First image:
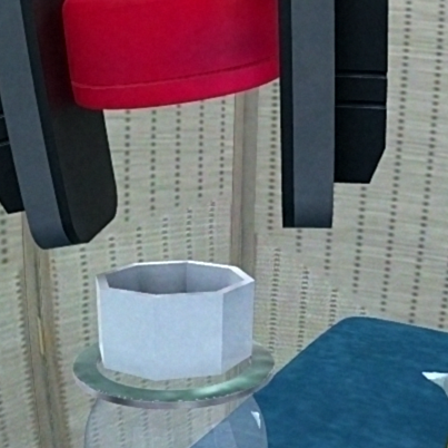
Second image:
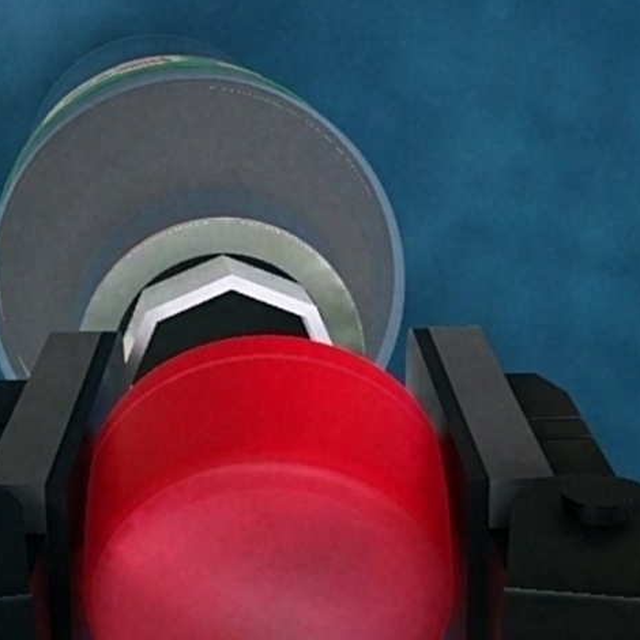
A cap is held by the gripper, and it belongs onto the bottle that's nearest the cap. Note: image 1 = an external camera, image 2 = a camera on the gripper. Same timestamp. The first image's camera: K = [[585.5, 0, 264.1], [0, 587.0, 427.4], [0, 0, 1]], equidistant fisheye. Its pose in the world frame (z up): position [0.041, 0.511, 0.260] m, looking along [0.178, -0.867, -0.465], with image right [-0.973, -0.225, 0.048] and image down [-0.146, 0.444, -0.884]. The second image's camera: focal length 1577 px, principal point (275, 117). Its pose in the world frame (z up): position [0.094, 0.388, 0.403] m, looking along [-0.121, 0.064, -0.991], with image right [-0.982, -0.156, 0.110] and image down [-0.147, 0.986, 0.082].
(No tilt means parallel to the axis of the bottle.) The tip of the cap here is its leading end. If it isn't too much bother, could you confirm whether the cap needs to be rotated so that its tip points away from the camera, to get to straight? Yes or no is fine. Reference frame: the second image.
Yes

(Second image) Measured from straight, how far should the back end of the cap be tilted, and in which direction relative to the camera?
18°, toward the camera

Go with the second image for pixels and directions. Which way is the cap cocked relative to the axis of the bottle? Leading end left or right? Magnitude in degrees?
Right, 11°

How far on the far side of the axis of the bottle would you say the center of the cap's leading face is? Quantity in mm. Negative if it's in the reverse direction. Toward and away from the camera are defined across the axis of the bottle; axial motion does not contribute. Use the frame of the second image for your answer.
+0.3

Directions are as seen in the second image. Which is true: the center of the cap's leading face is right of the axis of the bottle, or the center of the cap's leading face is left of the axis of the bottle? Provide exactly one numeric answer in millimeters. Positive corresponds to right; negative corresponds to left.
+0.4
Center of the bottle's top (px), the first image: (173, 276)
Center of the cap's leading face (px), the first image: (179, 78)
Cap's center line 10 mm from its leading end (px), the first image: (170, 14)
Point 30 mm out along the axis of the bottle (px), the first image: (176, 82)
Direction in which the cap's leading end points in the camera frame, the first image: [0.07, 0.68, 0.73]
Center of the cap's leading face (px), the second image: (267, 483)
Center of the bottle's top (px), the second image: (232, 392)
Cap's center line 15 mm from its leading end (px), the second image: (268, 604)
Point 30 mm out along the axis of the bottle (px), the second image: (260, 480)
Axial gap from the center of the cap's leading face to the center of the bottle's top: 30.5 mm
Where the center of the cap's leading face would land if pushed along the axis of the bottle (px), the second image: (236, 393)
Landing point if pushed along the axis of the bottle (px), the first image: (175, 276)
